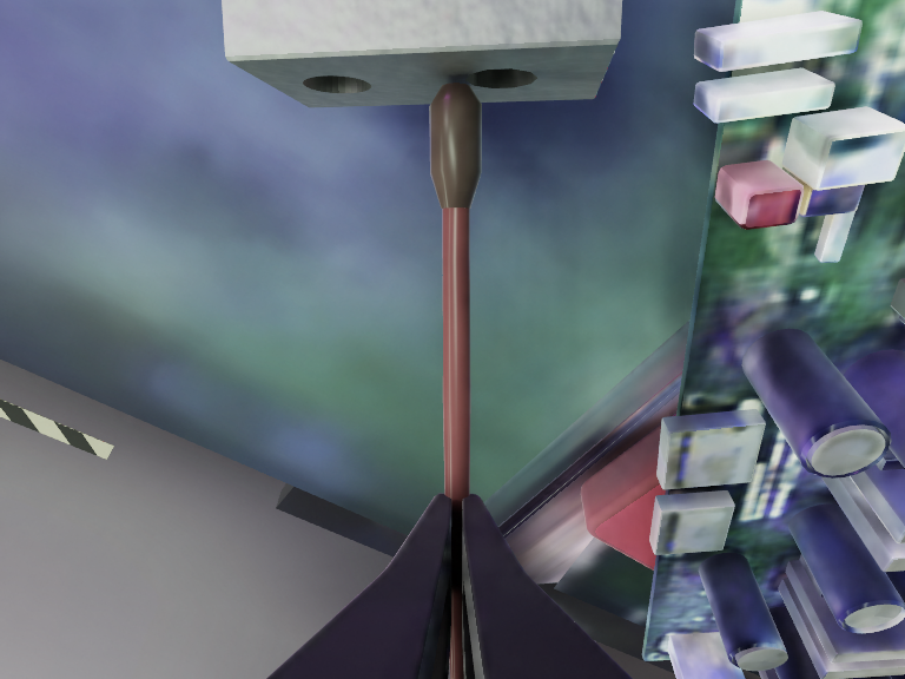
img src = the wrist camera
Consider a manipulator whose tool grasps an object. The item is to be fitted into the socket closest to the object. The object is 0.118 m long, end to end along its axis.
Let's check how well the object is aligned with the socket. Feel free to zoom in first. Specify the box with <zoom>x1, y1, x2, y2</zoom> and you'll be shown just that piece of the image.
<zoom>310, 0, 600, 290</zoom>
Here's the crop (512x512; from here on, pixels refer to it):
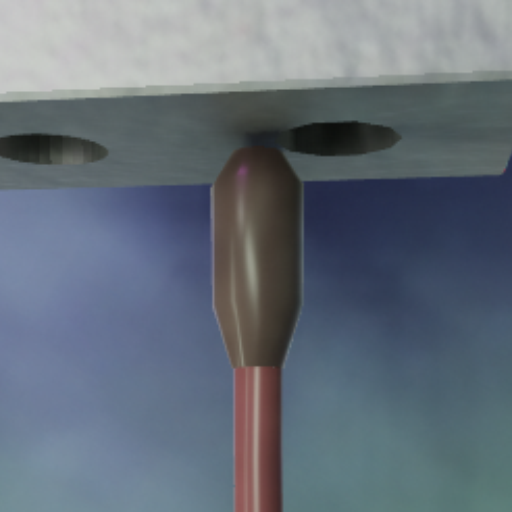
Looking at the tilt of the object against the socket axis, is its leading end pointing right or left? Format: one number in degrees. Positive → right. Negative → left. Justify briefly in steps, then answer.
Leading end at (256, 153)
20 mm back along its center line: (257, 368)
If it were straight, that would be at (256, 368)
The difference has a component of 1.5 px right
At about 10.12 px/mm, that's 1.5 / 10.12 = 0.1 mm
Its tail end leans asin(0.1 / 20) = 0° that way
Answer: 0
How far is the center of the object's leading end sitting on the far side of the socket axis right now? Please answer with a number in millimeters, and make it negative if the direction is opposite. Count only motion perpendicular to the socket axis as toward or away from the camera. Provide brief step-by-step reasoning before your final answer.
Leading end at (256, 153), socket at (338, 139)
Gap along the axis ≈ 1.3 mm
Pushed straight in, it lands at (257, 138)
Its miss has a component of 1.6 px towards the camera
Scale that way ≈ 2.86 px/mm
Offset = 1.6 / 2.86 = 0.6 mm
Answer: -0.6
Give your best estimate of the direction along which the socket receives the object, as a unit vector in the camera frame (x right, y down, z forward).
[0.00, -0.98, -0.18]
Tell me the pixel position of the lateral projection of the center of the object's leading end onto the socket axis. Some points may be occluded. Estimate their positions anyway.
(337, 154)
